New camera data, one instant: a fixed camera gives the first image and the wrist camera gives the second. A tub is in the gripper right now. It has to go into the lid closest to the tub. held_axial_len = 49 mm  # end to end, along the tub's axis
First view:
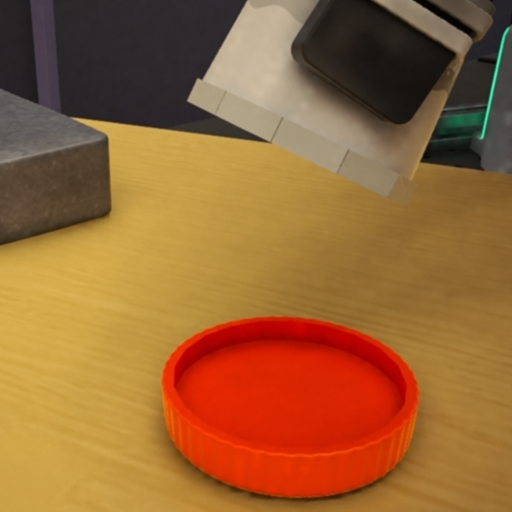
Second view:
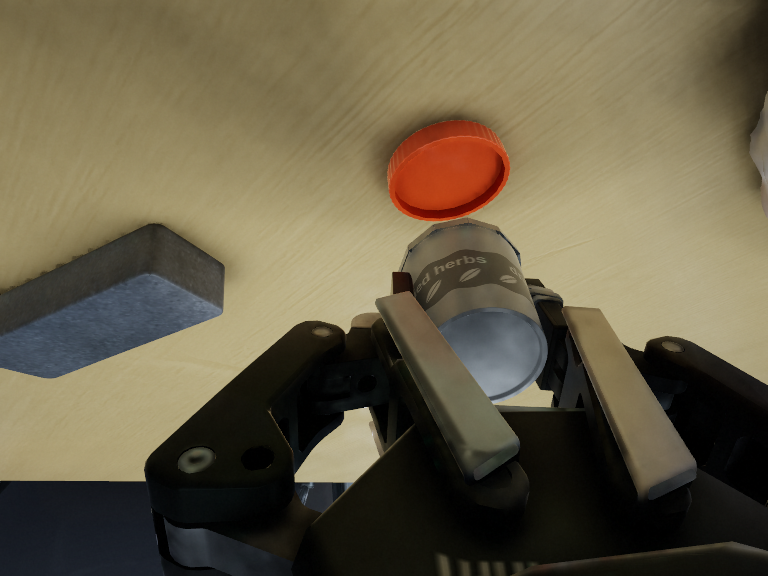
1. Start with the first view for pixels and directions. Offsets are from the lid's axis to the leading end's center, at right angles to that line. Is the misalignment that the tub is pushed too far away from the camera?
Yes
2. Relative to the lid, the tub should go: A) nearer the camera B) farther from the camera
A
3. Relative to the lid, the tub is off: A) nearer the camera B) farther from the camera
B
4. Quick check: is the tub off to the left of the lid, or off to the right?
It's off to the left.
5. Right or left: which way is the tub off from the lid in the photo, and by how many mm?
Left, 0.7 mm
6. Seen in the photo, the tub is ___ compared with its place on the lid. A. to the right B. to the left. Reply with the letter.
B
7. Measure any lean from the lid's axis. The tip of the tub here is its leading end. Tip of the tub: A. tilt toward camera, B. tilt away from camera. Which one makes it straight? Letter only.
B
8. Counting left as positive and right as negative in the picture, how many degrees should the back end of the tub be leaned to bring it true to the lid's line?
24°
